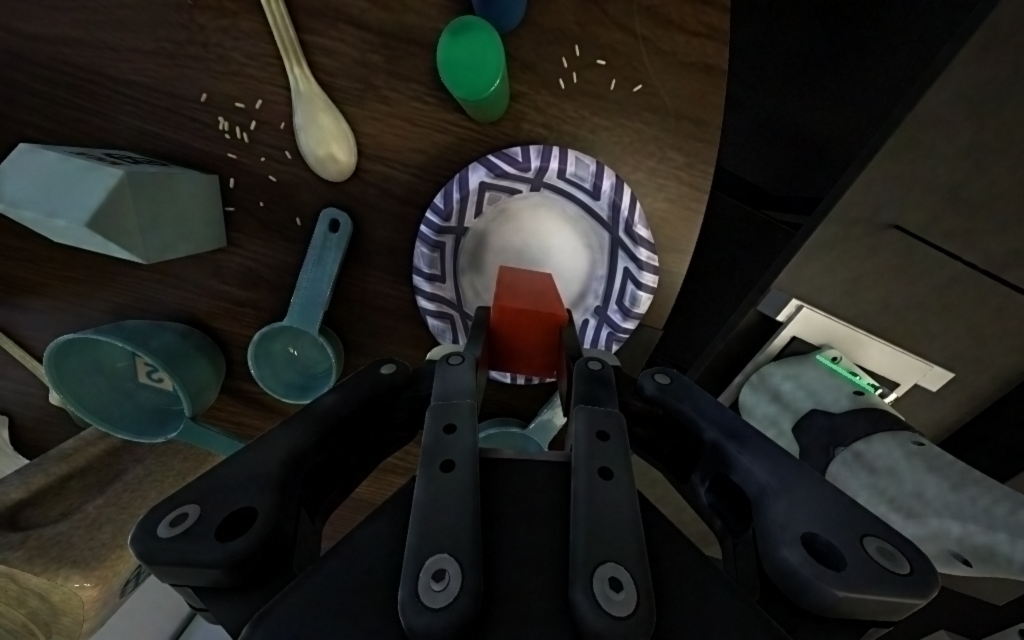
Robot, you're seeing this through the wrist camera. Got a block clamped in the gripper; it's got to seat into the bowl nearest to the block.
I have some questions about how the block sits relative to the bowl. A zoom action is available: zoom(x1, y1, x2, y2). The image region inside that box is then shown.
zoom(340, 50, 760, 470)
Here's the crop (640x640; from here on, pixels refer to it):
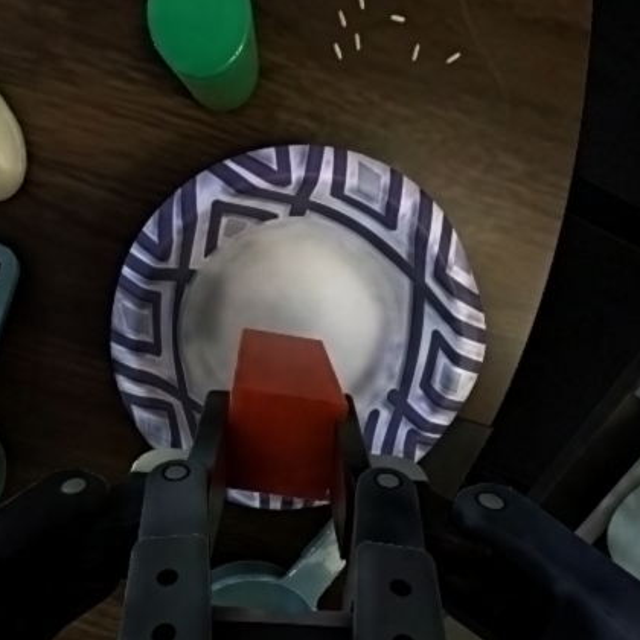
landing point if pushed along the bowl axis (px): (276, 355)

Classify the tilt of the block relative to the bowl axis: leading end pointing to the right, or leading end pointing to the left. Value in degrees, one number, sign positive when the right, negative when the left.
-1
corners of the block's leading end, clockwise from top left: (242, 326), (323, 339), (307, 413), (231, 402)
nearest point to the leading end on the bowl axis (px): (295, 372)
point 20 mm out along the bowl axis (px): (295, 372)
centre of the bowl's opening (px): (293, 355)

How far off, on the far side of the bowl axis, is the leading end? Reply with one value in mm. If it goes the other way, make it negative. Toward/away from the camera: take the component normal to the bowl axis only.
-0.5
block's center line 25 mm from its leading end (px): (277, 397)

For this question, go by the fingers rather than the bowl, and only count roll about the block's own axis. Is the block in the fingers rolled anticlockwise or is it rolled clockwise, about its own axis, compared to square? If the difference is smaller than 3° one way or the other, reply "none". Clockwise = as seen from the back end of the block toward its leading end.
clockwise

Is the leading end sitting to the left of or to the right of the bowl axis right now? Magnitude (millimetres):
left, 7.1 mm

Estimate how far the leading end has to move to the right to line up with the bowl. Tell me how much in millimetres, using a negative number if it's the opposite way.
+7.1
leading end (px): (276, 371)
